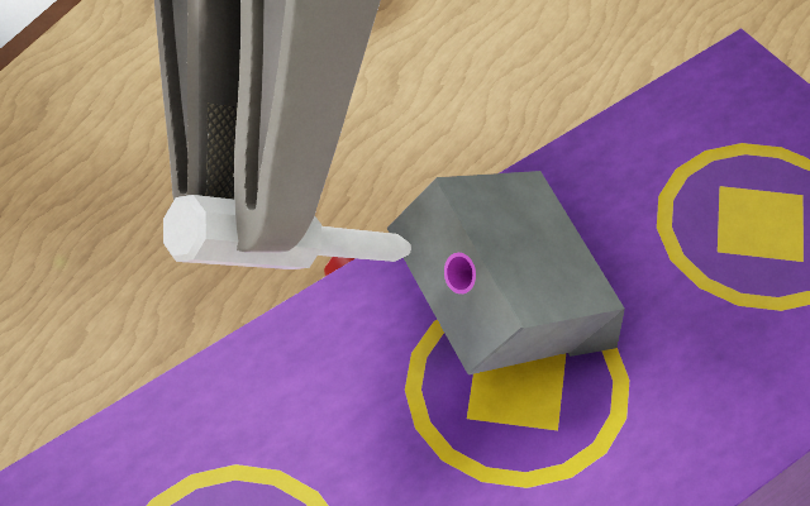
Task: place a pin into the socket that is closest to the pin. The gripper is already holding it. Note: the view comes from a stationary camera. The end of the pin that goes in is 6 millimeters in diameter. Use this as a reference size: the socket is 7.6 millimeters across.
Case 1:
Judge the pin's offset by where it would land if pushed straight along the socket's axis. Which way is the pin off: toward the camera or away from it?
Away from the camera, 2.4 mm.

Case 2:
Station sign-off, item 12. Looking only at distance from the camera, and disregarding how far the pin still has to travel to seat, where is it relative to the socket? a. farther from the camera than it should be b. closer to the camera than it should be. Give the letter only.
a

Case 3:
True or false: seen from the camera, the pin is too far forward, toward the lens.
False

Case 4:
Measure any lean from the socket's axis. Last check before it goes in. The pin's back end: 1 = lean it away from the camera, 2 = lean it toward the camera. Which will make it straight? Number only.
1

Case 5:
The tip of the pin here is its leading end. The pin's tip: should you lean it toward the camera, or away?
toward

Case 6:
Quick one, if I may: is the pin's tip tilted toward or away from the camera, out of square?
Away

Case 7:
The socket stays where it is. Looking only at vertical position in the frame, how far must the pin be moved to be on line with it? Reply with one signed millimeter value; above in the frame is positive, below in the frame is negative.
-6.9 mm

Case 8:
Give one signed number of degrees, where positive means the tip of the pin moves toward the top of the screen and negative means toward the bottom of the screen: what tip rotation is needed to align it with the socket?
8

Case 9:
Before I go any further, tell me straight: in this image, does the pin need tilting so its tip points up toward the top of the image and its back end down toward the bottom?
Yes
